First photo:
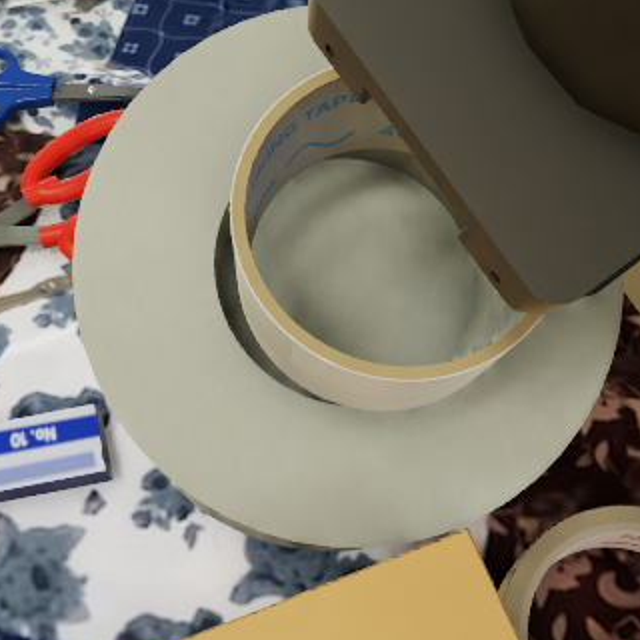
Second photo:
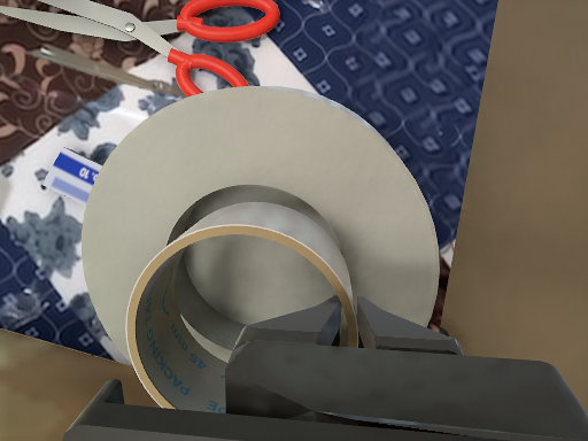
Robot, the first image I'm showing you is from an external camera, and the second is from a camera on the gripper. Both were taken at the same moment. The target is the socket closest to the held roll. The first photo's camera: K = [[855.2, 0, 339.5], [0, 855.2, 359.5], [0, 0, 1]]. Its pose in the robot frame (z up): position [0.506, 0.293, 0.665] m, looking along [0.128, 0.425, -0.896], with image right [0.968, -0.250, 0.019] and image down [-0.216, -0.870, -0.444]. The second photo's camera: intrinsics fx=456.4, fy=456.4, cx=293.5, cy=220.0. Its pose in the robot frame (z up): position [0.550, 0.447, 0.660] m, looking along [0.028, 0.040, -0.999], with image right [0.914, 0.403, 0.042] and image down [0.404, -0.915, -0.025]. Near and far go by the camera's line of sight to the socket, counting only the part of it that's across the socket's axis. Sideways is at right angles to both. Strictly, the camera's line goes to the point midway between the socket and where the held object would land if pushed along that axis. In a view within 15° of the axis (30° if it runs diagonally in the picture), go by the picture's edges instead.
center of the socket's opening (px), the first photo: [357, 264]
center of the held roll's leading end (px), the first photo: [380, 270]
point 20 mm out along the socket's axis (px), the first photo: [366, 248]
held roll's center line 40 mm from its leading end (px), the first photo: [400, 219]
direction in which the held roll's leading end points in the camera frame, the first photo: [-0.08, 0.21, 0.97]
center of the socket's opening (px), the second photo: [253, 274]
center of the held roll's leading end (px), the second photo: [258, 292]
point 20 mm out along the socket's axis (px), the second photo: [245, 294]
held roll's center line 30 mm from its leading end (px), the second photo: [247, 321]
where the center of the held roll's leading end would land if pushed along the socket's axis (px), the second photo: [260, 286]
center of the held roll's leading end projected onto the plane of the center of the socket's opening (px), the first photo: [377, 274]
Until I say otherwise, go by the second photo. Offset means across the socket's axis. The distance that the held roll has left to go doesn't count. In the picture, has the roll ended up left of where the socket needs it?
No
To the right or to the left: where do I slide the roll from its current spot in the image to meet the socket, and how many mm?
To the left, 5.0 mm
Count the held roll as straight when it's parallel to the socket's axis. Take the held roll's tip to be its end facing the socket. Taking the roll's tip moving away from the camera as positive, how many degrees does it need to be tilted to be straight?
-5°
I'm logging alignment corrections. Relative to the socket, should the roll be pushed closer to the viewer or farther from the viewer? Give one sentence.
It should be pushed closer to the viewer.
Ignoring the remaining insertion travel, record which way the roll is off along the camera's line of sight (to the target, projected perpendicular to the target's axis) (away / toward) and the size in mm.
Away, 4.3 mm
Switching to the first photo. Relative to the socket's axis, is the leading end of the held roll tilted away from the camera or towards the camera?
towards
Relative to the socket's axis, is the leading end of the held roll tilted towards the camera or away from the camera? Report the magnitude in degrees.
towards, 4 degrees
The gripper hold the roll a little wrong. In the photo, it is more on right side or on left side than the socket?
Right side
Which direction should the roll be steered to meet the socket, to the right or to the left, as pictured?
It should be steered to the left.
